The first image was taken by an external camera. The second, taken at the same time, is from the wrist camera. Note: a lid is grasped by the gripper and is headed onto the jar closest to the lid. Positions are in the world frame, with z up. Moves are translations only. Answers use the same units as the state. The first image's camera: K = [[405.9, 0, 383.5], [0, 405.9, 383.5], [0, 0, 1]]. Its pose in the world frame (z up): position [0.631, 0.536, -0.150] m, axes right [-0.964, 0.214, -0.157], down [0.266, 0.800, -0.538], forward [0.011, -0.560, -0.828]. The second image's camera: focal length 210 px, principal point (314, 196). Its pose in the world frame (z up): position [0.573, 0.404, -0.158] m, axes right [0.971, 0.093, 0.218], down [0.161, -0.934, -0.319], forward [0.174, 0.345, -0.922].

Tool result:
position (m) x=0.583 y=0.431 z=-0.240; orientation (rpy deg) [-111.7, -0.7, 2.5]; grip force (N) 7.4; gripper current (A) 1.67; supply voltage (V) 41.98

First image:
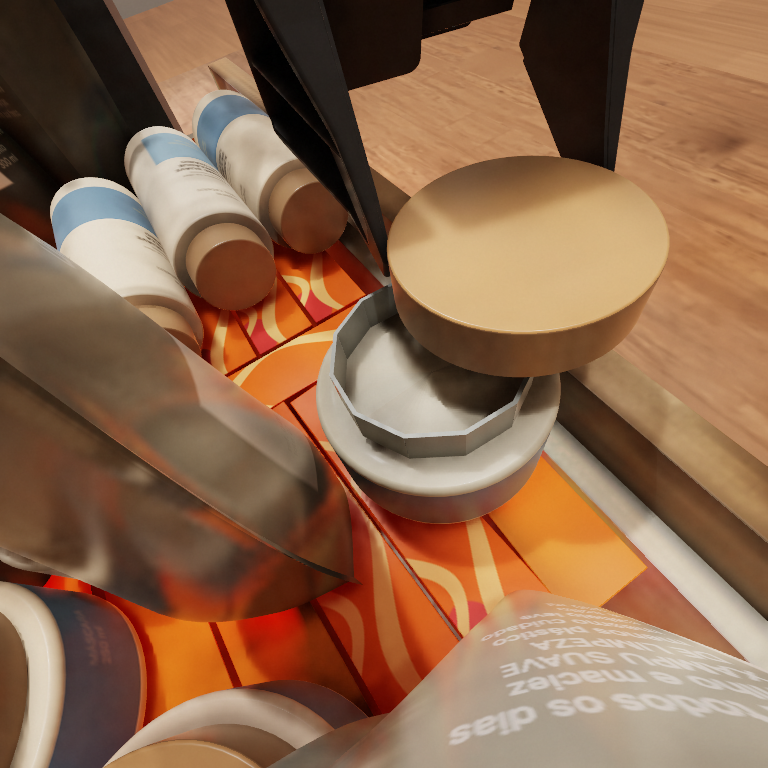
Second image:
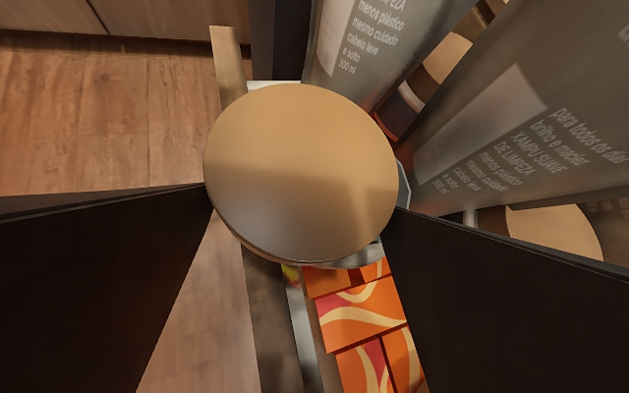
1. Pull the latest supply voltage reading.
41.98 V
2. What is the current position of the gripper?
x=0.583 y=0.431 z=-0.240
